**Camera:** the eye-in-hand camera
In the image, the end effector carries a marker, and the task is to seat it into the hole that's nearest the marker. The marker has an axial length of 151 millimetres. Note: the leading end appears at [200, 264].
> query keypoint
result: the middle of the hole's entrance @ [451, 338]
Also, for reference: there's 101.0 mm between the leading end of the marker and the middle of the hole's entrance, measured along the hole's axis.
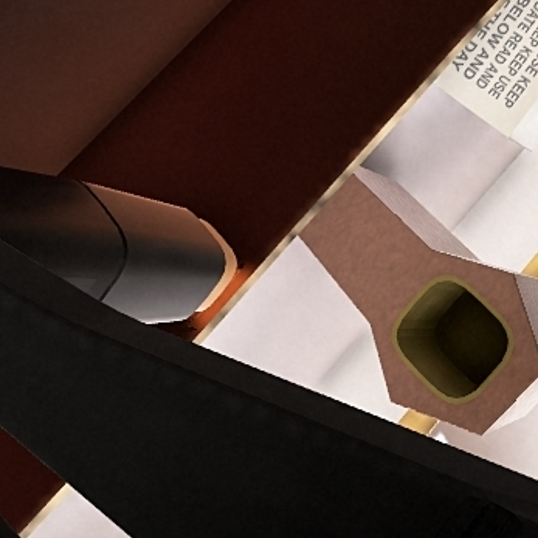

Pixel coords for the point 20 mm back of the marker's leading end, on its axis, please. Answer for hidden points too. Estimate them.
[116, 257]

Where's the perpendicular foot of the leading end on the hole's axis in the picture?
[273, 348]

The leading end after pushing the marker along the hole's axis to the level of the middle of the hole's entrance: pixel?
[398, 286]

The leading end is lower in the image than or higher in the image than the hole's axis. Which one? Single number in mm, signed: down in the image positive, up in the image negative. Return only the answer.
-10.7

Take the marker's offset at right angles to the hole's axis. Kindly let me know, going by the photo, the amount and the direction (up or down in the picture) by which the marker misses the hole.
Up, 10.7 mm

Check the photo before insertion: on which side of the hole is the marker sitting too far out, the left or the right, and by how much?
The left, 10.4 mm
